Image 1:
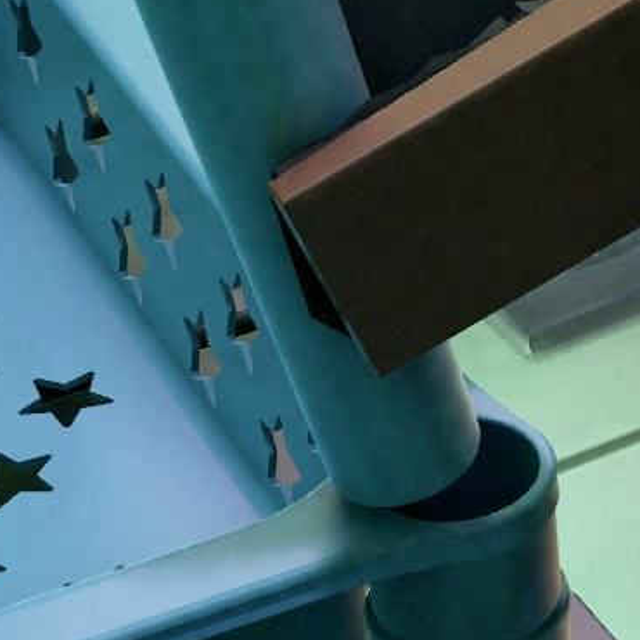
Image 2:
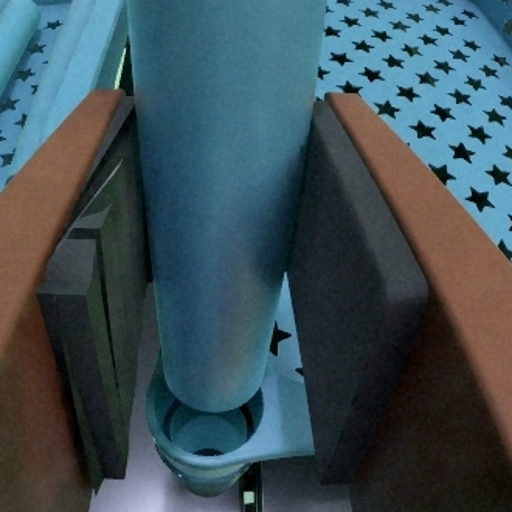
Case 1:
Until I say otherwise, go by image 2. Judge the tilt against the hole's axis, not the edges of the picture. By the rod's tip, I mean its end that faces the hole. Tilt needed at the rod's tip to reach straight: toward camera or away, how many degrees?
Away, 11°
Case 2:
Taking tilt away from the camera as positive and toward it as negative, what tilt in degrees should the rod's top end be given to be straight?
-11°
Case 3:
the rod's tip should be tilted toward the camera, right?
no
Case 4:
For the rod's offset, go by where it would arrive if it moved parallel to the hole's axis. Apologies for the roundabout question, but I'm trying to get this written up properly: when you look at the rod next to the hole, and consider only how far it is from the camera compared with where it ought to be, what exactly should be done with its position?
Move it closer to the camera
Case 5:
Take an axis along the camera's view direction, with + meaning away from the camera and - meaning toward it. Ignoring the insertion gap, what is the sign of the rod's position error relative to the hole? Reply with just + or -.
+
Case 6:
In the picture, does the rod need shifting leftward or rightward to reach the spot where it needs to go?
It needs shifting leftward.
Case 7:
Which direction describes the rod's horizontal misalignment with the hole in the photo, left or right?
Right
